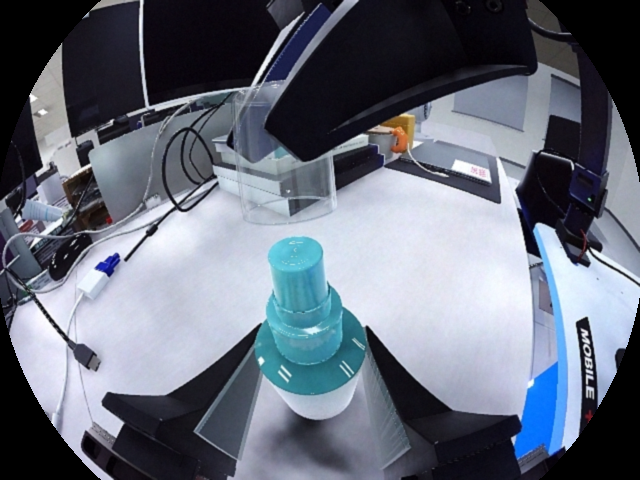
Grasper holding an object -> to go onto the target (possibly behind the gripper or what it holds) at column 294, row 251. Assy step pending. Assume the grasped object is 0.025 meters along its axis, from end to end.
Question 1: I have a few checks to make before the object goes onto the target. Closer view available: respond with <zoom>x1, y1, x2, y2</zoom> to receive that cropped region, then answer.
<zoom>90, 0, 410, 320</zoom>
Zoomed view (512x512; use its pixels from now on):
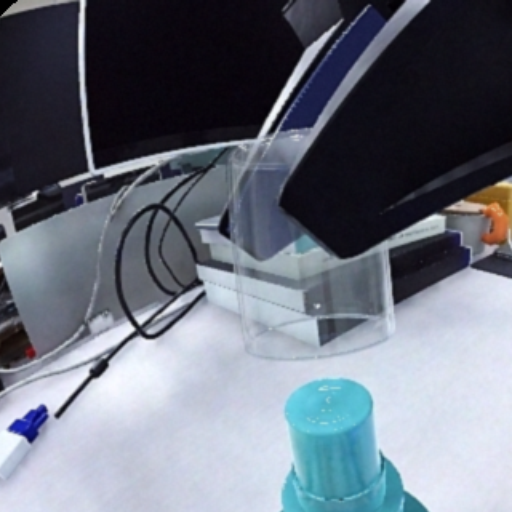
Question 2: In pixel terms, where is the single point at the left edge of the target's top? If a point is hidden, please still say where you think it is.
(282, 407)
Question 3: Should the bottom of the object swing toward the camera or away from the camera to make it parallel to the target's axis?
Away
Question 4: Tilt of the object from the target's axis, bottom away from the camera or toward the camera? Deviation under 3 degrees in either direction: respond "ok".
Toward
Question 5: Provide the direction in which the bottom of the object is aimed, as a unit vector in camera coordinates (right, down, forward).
[0.07, 0.91, 0.40]
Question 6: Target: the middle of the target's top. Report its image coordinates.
(327, 401)
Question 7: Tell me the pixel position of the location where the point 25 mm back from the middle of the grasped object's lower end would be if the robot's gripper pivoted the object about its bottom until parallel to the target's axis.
(301, 143)
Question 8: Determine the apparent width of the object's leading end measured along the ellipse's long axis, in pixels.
151 px
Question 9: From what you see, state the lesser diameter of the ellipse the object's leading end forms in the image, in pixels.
41 px
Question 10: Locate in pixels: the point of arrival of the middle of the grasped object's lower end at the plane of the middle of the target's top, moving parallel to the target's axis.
(328, 408)
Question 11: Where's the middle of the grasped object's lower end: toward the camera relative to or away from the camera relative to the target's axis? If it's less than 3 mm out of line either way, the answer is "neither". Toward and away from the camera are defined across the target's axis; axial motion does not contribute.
neither
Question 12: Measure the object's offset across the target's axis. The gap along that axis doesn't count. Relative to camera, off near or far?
Near
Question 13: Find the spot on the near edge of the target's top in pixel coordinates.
(332, 433)
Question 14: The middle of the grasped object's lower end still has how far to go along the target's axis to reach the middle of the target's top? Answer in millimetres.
13.0 mm
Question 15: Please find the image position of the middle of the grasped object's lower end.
(319, 334)
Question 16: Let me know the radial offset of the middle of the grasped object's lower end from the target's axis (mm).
1.7 mm
